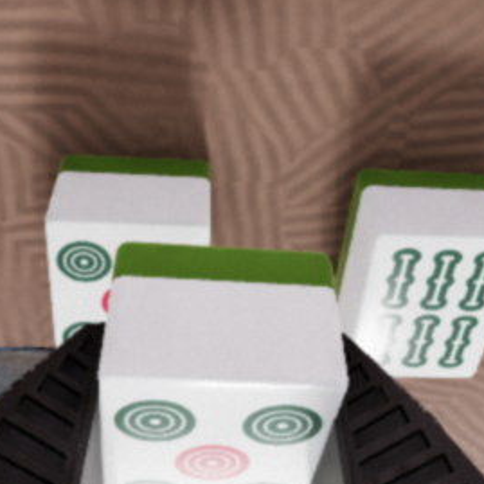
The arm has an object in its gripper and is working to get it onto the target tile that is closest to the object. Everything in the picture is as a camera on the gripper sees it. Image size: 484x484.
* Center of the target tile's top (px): x=128, y=303
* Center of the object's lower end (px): x=213, y=331
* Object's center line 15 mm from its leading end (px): x=212, y=405
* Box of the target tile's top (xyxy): [42, 217, 211, 375]
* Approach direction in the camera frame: [-0.05, -0.56, 0.83]
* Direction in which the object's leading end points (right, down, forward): [-0.03, -0.66, 0.76]
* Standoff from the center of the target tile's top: 2.64 cm
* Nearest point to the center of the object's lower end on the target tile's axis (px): x=116, y=400
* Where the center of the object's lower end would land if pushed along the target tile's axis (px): x=212, y=238
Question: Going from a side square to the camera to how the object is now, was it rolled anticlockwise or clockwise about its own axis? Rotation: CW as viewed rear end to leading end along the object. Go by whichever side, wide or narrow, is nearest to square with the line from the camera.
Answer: Clockwise
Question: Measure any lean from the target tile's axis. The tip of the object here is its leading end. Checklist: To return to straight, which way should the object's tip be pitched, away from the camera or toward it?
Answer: The tip should be pitched 7° away from the camera.
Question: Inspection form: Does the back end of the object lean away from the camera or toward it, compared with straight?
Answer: The back end leans 7° away from the camera.
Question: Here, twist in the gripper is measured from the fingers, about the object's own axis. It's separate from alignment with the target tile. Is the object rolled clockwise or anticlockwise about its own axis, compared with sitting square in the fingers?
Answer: Clockwise
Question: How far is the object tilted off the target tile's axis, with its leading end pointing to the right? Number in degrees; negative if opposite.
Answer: 1
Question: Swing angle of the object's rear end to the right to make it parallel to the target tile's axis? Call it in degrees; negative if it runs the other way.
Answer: 1
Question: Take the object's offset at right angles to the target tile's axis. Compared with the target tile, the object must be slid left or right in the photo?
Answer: Left
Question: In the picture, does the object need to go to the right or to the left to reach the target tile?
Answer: It needs to go to the left.
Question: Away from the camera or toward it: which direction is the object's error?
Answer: Toward the camera.
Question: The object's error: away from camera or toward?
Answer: Toward the camera.
